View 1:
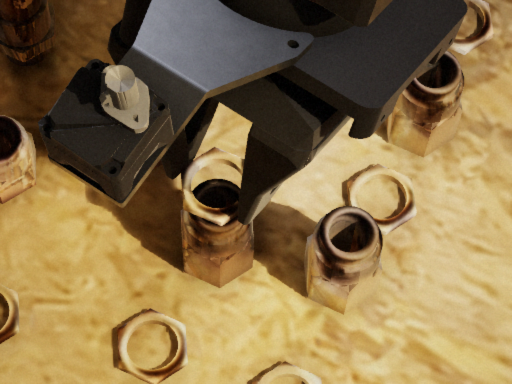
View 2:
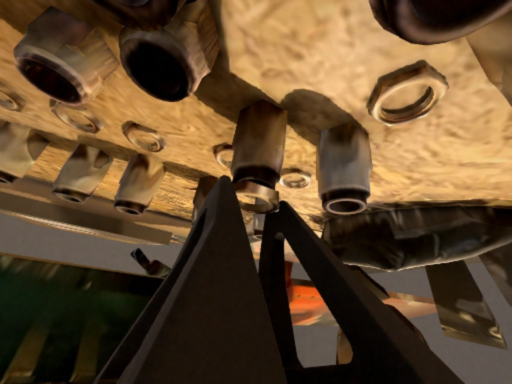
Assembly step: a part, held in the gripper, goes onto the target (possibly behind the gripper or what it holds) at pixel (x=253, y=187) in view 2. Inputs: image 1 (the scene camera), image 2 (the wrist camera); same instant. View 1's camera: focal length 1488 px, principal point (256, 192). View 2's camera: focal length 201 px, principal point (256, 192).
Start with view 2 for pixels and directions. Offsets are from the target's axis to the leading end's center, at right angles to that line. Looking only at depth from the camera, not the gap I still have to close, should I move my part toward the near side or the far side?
Toward the far side.
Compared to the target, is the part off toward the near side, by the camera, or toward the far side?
Toward the near side, 3.8 mm.
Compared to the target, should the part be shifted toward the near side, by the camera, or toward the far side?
Toward the far side, 3.8 mm.
